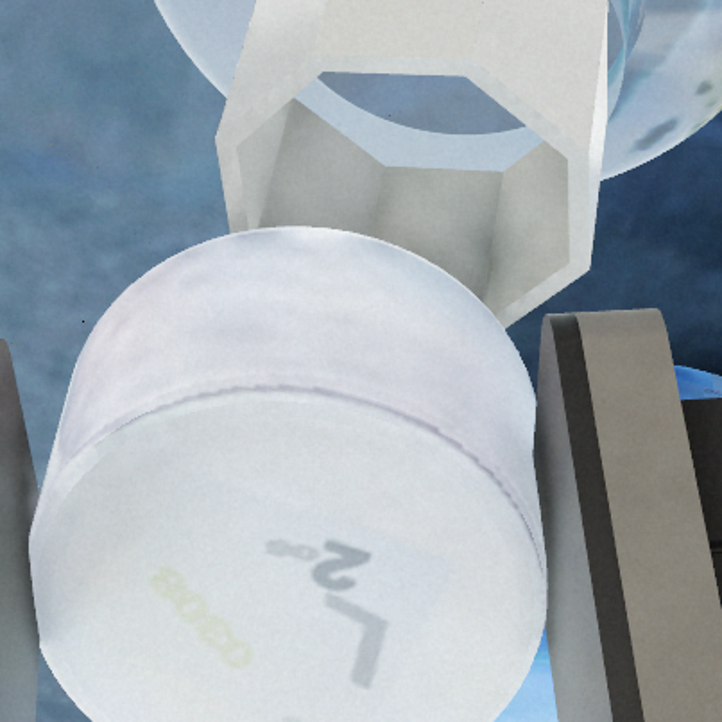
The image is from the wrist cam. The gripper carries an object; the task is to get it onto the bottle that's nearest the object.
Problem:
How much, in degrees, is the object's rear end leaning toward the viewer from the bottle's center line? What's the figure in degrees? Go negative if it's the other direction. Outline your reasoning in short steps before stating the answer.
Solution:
If it were straight, the object would be seen about 47° from end-on
It's seen about 33° from end-on
Its rear end leans 47 - 33 = 14° toward the viewer, so its leading end points away from the viewer
Answer: 14

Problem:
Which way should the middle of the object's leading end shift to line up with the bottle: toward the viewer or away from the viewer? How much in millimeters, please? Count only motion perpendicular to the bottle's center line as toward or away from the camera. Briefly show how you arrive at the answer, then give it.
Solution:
Leading end at (304, 424), bottle at (401, 206)
Gap along the axis ≈ 10.1 mm
Pushed straight on, it lands at (326, 326)
Its miss has a component of 132.7 px away from the viewer
Scale that way ≈ 10.24 px/mm
Offset = 132.7 / 10.24 = 13.0 mm
Answer: Toward, 13.0 mm

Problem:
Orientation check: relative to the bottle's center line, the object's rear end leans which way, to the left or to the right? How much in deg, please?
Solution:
Right, 4°

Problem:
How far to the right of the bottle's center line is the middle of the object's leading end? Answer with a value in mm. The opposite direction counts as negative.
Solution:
-3.5
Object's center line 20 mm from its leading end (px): (286, 598)
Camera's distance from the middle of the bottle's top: 15.6 cm
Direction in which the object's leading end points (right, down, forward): [0.01, -0.56, 0.83]
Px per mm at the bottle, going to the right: 14.4
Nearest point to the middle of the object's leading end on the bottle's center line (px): (382, 305)
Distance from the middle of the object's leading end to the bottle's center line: 13.4 mm
